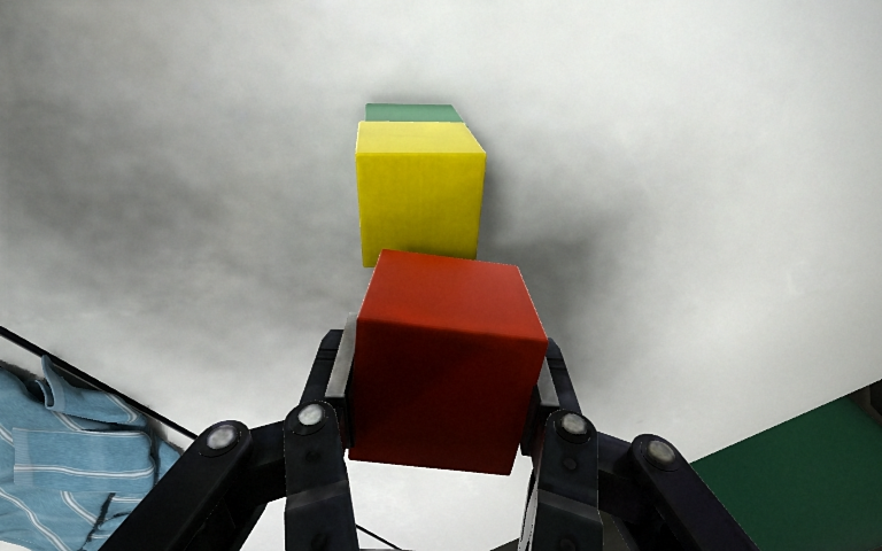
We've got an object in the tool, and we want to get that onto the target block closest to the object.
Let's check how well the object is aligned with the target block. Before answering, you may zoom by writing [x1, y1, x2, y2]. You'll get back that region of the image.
[180, 51, 680, 551]
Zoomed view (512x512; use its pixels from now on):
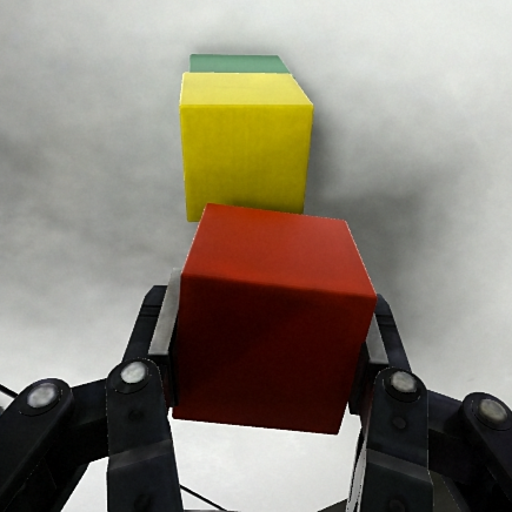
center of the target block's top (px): (247, 168)
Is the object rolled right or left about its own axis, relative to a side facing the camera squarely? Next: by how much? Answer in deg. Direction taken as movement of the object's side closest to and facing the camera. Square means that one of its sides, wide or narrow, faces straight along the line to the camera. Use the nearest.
8° right
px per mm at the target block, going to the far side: 2.3
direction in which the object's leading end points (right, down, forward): [0.00, -0.42, 0.91]
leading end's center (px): (267, 271)
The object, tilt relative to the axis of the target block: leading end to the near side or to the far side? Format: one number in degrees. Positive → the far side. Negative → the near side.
+10
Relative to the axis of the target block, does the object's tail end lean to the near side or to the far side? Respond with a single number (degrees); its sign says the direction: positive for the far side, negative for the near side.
-10
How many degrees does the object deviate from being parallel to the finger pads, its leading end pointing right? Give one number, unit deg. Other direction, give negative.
0
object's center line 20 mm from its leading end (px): (267, 302)
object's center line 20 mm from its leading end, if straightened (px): (275, 308)
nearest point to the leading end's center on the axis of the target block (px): (255, 206)
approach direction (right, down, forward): [-0.13, -0.55, 0.83]
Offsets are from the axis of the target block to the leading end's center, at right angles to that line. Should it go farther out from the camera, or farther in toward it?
Farther in toward the camera, 29 mm.
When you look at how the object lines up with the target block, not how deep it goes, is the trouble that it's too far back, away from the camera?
Yes
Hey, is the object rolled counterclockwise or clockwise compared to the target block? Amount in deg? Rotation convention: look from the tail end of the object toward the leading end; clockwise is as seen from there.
6° clockwise
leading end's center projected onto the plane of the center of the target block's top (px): (258, 227)
